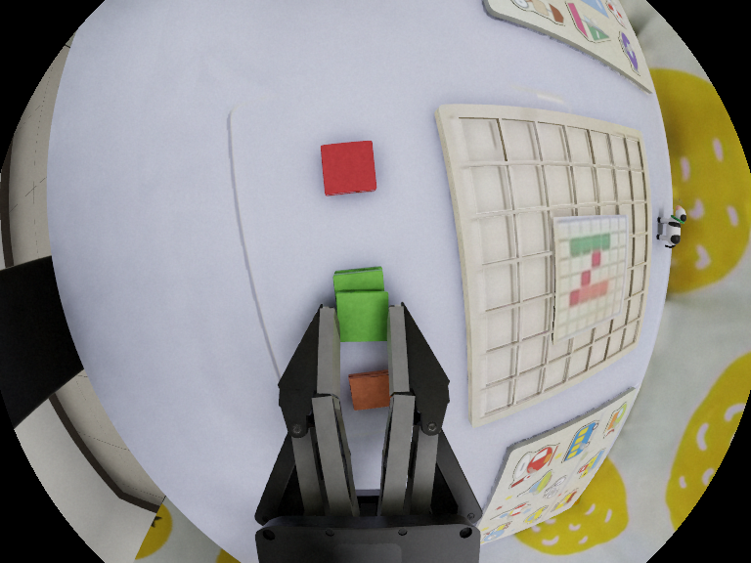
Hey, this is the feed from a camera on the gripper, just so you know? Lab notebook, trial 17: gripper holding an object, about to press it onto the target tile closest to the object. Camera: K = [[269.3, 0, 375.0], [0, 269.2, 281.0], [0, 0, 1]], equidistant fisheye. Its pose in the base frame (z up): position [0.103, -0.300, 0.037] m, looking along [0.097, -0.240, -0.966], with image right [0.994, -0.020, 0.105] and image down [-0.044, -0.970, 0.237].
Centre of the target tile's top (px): (360, 297)
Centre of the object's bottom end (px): (363, 316)
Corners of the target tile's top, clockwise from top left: (332, 275), (383, 270), (386, 317), (338, 322)
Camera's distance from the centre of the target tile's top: 14.0 cm
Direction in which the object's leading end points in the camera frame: [-0.03, -0.16, 0.99]
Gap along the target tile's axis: 5.5 mm
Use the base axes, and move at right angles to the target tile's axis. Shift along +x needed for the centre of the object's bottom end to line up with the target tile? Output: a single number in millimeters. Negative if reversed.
-0.9
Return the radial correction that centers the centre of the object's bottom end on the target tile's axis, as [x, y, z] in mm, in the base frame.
[-0.9, 8.5, 0.0]
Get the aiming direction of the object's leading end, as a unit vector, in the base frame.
[0.08, -0.09, -0.99]
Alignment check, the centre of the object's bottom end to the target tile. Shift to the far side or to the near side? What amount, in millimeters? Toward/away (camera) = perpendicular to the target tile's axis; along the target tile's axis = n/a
8.6 mm to the near side
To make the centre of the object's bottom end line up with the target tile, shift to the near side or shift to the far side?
Near side
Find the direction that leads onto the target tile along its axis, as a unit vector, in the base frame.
[0.00, 0.00, -1.00]
